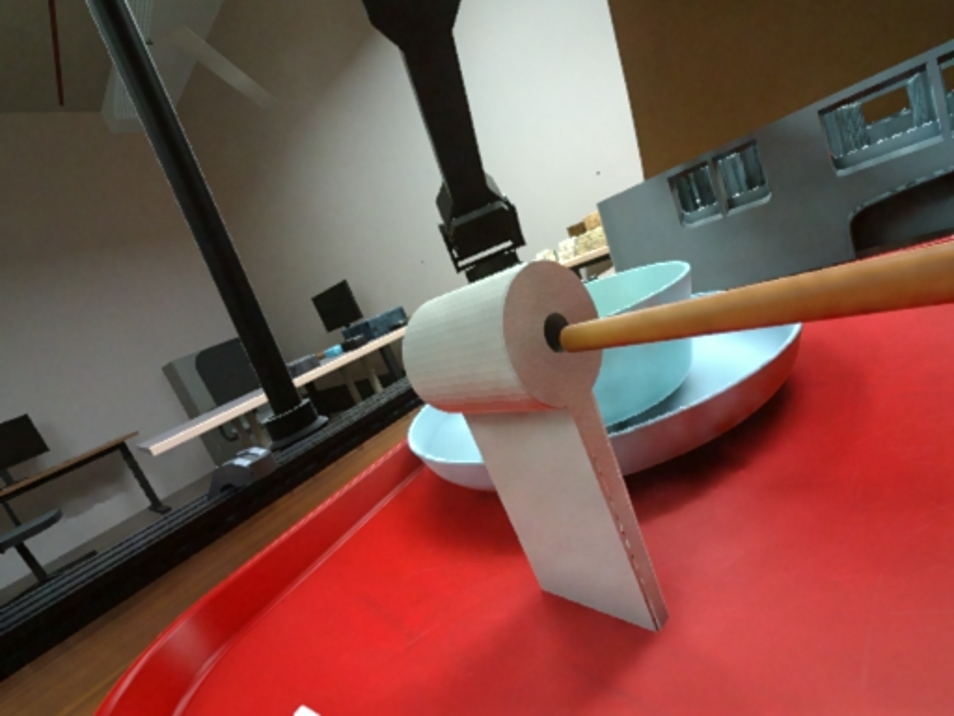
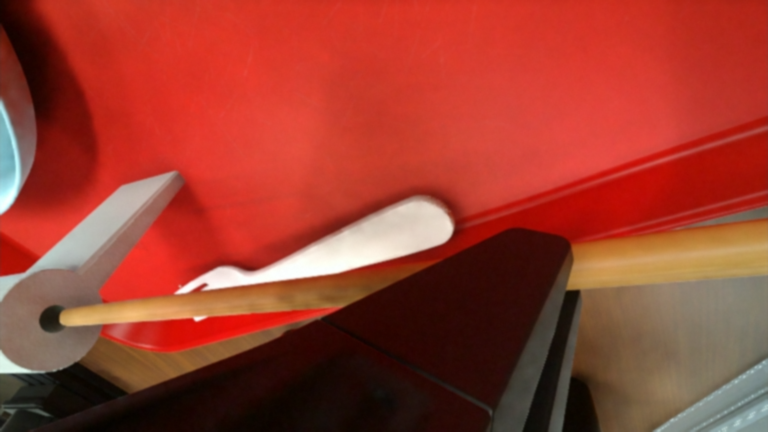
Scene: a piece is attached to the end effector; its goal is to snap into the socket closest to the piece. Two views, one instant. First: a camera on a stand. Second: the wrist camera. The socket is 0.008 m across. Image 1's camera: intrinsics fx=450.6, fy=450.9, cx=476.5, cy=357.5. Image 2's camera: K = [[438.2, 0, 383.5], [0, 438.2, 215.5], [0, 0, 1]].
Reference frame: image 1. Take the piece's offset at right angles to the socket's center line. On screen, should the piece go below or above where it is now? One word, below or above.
above
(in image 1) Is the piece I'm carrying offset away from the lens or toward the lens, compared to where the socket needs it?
It's offset toward the lens.
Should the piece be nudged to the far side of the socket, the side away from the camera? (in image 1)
Yes
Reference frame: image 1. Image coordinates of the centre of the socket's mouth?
[557, 332]
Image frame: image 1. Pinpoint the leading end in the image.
[566, 340]
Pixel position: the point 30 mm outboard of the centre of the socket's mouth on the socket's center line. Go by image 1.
[721, 298]
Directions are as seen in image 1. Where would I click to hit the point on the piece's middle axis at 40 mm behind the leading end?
[830, 294]
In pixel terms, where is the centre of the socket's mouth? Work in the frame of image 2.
[54, 319]
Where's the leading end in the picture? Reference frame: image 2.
[67, 317]
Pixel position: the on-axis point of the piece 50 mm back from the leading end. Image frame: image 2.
[190, 304]
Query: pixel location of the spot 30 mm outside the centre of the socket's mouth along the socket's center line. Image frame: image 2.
[121, 313]
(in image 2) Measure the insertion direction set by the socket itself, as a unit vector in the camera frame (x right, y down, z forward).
[-0.90, 0.15, 0.42]
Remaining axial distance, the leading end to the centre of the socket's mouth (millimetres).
2 mm
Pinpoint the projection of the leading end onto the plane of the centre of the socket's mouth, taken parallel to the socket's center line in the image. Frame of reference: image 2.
[62, 317]
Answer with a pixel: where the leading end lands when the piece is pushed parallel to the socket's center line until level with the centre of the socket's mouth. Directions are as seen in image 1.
[556, 342]
